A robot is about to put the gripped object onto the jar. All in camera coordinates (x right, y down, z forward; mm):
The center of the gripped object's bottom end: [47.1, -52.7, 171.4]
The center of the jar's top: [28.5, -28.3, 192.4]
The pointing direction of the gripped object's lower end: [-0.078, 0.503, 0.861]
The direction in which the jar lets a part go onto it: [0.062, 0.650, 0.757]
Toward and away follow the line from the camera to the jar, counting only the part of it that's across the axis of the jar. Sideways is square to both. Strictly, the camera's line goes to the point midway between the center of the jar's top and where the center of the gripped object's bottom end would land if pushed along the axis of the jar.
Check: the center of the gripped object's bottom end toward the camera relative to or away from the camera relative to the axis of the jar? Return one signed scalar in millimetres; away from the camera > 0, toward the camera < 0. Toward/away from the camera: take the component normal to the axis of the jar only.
8.9
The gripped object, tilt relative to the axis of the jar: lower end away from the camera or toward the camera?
away
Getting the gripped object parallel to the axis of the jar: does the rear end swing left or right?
left
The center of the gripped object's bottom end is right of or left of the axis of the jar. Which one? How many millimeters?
19.2 mm right
